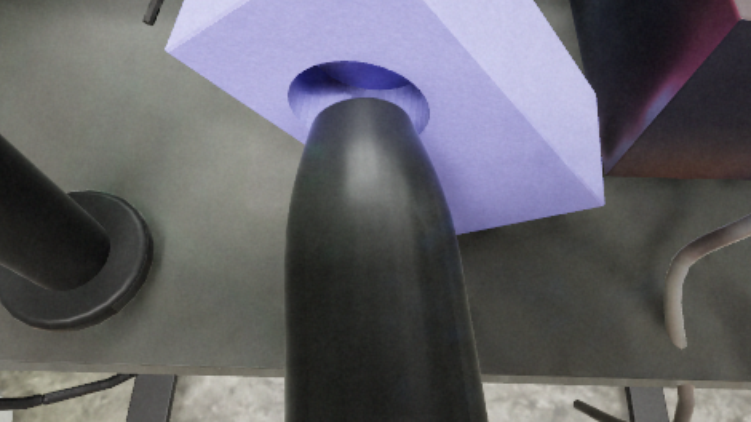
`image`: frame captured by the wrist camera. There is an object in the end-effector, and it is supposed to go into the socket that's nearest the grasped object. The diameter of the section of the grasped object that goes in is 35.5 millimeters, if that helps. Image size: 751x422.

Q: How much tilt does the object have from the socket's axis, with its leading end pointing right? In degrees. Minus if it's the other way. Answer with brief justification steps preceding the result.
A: Leading end at [361, 123]
50 mm back along its center line: [377, 319]
If it were straight, that would be at [329, 319]
The difference has a component of 48.2 px right
At about 4.74 px/mm, that's 48.2 / 4.74 = 10.2 mm
Its back end leans asin(10.2 / 50) = 12° that way, so its leading end points left
Final answer: -12
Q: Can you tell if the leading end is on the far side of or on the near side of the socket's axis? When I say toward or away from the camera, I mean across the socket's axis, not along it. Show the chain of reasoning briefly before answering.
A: Leading end at [361, 123], socket at [358, 109]
Gap along the axis ≈ 7.9 mm
Pushed straight in, it lands at [365, 98]
Its miss has a component of 11.4 px to the near side
Scale that way ≈ 2.26 px/mm
Offset = 11.4 / 2.26 = 5.0 mm
Final answer: Near side
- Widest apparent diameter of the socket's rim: 144 px
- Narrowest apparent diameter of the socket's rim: 84 px
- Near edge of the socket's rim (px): [366, 62]
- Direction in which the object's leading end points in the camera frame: [-0.11, -0.88, 0.46]
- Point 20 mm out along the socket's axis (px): [348, 174]
